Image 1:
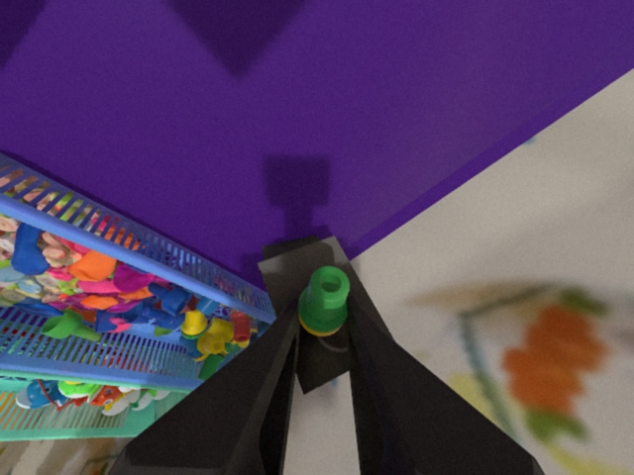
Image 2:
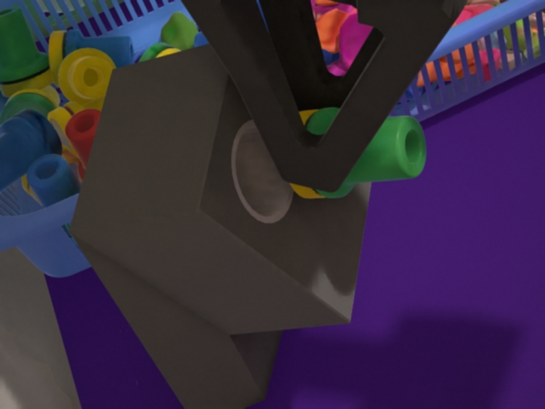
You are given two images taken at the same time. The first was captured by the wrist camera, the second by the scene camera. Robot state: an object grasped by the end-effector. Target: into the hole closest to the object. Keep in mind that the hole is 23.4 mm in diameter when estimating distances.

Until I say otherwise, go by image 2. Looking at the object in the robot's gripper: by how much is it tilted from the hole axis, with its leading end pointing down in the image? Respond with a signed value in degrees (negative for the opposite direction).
-6

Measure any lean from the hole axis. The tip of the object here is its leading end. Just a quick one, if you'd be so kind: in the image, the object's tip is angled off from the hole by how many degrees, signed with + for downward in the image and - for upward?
-6°

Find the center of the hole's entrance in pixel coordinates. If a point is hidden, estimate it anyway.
(263, 171)

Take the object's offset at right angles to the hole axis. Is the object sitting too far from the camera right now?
Yes

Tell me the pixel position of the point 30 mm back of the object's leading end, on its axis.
(408, 147)

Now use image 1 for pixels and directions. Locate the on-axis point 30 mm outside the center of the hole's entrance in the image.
(349, 304)

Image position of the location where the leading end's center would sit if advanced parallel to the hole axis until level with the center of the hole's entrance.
(320, 316)

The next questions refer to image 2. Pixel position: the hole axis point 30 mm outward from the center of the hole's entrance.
(364, 152)

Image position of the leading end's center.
(304, 154)

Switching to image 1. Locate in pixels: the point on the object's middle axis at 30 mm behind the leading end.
(329, 284)

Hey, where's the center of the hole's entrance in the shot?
(339, 322)

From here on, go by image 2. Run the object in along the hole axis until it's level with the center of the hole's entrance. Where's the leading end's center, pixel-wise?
(283, 158)

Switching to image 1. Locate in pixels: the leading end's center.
(321, 312)
